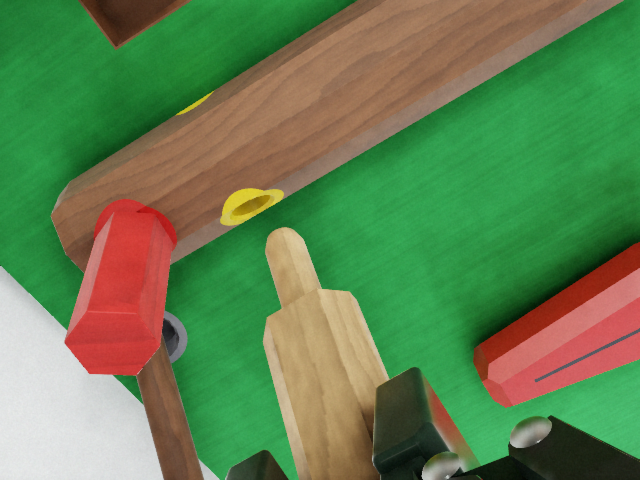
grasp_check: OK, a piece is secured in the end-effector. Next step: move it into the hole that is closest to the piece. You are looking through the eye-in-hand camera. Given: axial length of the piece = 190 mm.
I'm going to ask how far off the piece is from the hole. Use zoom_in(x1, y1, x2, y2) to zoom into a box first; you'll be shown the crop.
zoom_in(180, 150, 430, 400)
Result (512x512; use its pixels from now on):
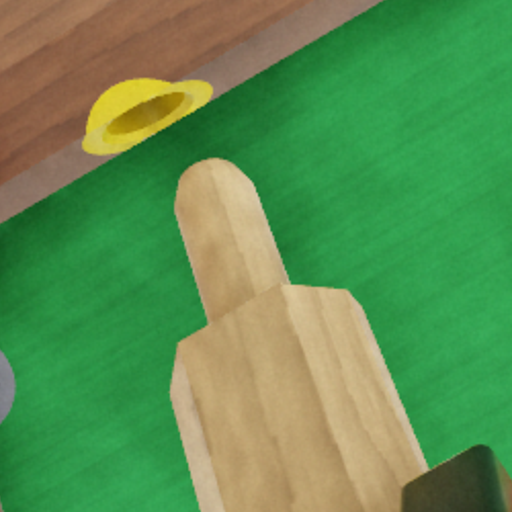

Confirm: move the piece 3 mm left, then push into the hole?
Not yet. Swing the piece's back end 5° right and 31° away from the camera, pivoting on its leading end. Then make that move, and push it straight in.
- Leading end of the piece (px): [208, 181]
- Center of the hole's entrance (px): [147, 117]
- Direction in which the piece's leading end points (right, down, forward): [-0.26, -0.66, 0.71]
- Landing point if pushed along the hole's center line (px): [171, 105]
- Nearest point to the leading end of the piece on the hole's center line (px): [184, 193]
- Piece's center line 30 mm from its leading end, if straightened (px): [345, 463]
